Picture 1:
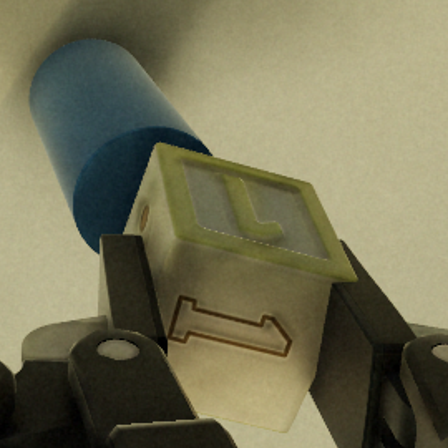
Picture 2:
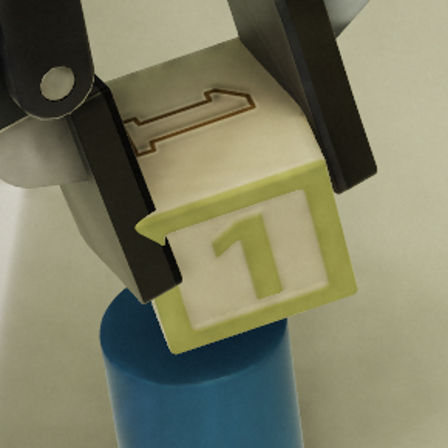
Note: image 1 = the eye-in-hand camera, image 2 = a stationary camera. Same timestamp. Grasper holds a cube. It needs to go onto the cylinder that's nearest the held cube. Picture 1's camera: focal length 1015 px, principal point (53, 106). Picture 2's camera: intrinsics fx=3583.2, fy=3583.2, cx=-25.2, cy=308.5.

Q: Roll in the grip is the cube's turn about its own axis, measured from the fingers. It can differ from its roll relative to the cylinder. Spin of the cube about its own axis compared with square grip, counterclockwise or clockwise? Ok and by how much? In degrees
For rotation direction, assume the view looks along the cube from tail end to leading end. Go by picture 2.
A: Clockwise, 14.0°
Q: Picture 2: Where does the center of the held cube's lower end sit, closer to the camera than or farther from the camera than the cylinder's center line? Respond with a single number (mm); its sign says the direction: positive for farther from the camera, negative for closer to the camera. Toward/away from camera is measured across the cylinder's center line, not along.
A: 1.2
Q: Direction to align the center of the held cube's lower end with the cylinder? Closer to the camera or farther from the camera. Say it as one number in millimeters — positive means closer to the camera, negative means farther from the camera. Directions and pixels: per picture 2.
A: 1.2
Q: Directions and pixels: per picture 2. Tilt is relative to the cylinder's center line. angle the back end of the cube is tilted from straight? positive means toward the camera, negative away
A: +7.3°
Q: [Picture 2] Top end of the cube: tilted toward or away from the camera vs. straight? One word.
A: toward
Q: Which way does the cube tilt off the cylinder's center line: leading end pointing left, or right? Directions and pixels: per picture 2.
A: Right
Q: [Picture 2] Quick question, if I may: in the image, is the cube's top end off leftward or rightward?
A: It is off 5.8° leftward.
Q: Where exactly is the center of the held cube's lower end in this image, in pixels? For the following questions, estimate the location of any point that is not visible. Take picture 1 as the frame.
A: (206, 233)
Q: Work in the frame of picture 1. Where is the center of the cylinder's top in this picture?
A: (149, 200)
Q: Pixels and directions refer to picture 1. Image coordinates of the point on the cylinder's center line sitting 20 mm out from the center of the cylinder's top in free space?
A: (179, 250)
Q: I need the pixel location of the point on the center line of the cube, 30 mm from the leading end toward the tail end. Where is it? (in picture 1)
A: (236, 337)
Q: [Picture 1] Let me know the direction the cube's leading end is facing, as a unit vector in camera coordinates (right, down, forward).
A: [-0.02, -0.41, 0.91]
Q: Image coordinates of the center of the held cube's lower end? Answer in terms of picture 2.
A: (238, 257)
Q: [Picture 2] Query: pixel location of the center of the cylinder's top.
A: (192, 321)
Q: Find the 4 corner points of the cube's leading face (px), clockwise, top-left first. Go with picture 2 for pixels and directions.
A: (120, 221), (300, 158), (360, 295), (173, 361)
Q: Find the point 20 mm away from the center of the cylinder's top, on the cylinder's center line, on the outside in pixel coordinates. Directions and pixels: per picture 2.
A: (177, 220)
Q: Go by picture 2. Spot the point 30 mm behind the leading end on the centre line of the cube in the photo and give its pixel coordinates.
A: (198, 121)
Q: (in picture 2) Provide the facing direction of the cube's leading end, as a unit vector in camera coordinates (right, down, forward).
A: [0.24, 0.65, 0.72]
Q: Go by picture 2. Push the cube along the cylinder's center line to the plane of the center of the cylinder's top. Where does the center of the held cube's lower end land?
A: (245, 309)
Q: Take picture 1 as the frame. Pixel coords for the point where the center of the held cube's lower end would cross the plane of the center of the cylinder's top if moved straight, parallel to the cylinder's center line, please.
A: (190, 208)
